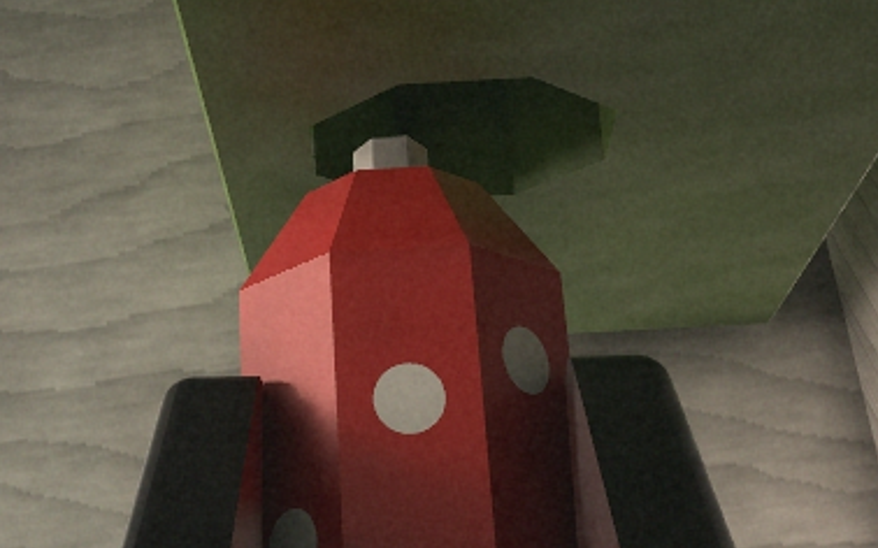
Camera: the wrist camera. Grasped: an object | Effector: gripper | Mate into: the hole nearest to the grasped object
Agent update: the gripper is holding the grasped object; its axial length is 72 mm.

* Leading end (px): (389, 149)
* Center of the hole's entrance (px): (461, 143)
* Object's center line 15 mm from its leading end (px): (402, 344)
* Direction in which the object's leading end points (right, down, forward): [-0.05, -0.90, 0.44]
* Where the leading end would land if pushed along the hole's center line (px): (388, 131)

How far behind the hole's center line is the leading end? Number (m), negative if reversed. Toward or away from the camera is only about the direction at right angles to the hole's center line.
-0.0033

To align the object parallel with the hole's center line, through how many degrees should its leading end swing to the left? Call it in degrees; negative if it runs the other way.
0

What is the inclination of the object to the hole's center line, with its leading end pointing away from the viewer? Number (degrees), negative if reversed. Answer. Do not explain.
+1

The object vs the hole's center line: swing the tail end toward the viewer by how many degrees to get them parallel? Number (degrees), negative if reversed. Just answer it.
-1
